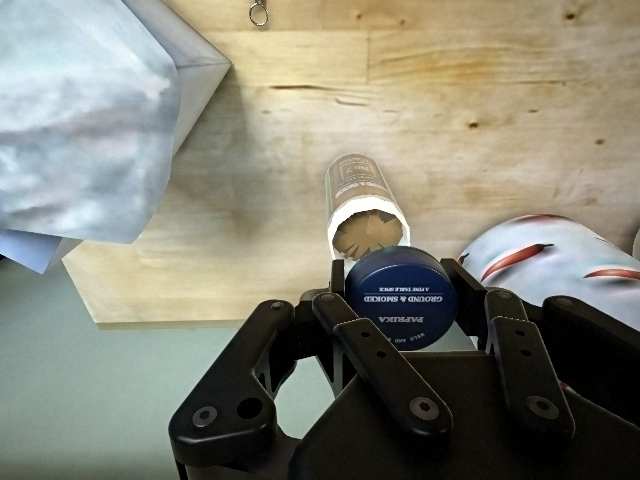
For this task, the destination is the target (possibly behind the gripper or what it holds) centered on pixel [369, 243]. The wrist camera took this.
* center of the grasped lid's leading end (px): (395, 292)
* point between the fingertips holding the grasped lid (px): (390, 272)
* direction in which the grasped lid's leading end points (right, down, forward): [0.03, -0.42, 0.91]
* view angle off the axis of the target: 33 degrees
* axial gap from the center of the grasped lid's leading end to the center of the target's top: 29.0 mm
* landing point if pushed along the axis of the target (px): (383, 259)
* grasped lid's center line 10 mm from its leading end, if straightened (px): (399, 305)

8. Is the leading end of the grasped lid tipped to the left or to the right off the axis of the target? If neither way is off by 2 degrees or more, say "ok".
ok

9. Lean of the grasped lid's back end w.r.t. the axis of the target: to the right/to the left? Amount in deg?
1 degree left

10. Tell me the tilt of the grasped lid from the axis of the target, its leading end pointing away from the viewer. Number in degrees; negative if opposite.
+7

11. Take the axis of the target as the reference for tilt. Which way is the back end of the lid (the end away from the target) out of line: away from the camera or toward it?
Toward it

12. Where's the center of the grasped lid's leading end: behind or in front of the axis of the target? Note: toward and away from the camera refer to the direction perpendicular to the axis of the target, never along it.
behind

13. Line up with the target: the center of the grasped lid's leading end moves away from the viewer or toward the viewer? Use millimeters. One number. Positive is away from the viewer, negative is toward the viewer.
-13.1
